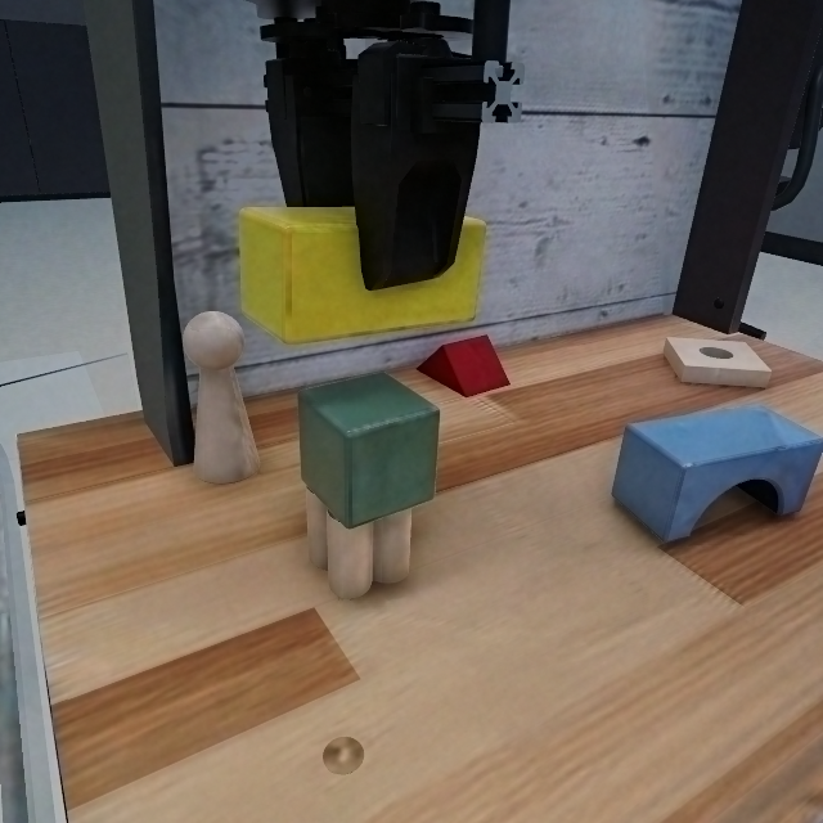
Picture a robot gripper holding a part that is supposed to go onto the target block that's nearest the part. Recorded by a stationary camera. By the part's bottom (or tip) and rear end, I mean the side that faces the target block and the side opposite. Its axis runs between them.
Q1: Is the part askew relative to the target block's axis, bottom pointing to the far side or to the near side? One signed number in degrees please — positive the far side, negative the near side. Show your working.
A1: Bottom at (362, 319)
10 mm back along its center line: (364, 284)
If it were straight, that would be at (362, 284)
The difference has a component of 0.4 px to the far side
At about 1.0 px/mm, that's 0.4 / 1.0 = 0.4 mm
Its rear end leans asin(0.4 / 10) = 2° that way, so its bottom points to the near side
Final answer: -2

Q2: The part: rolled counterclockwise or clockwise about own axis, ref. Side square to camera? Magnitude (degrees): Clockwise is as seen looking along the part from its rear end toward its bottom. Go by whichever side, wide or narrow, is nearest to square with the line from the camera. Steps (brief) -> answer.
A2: Across its bottom, its midline runs from (261, 331) to (447, 309)
Square to the camera, that would run from (253, 313) to (468, 325)
So it's rolled about 32° counterclockwise
Final answer: 32° counterclockwise

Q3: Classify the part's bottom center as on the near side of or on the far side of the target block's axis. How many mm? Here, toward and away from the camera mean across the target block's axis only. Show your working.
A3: Bottom at (362, 319), target block at (367, 397)
Gap along the axis ≈ 14.9 mm
Pushed straight on, it lands at (362, 368)
Its miss has a component of 29.2 px to the far side
Scale that way ≈ 1.47 px/mm
Offset = 29.2 / 1.47 = 19.9 mm
Final answer: 19.9 mm to the far side

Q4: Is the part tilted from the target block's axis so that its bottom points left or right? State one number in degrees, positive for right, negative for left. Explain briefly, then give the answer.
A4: Bottom at (362, 319)
10 mm back along its center line: (364, 284)
If it were straight, that would be at (362, 284)
The difference has a component of 1.6 px right
At about 3.66 px/mm, that's 1.6 / 3.66 = 0.4 mm
Its rear end leans asin(0.4 / 10) = 2° that way, so its bottom points left
Final answer: -2

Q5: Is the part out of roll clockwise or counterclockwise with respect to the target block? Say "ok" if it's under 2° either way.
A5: ok

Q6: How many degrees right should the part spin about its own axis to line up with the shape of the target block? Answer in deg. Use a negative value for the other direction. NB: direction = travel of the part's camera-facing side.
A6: -1
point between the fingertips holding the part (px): (371, 266)
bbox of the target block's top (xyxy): [294, 368, 443, 433]
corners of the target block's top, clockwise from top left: (294, 388), (385, 368), (443, 407), (345, 433)
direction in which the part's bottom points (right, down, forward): [-0.08, 0.91, 0.41]
